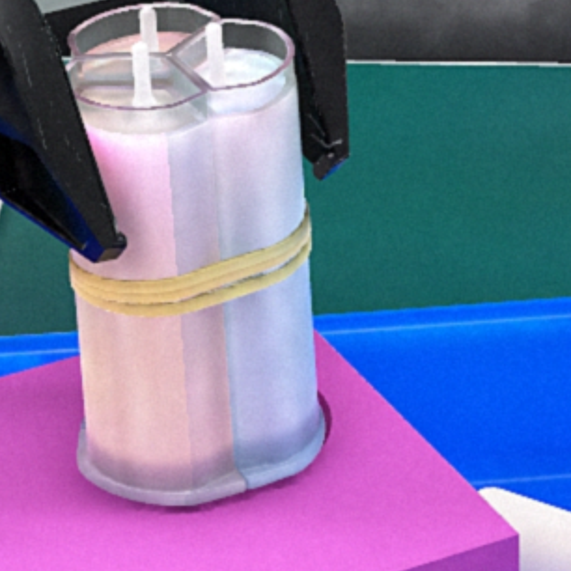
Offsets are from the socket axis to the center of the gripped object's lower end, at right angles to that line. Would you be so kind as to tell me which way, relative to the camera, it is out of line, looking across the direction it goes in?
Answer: Toward the camera

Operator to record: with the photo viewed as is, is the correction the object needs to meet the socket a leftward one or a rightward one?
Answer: Rightward
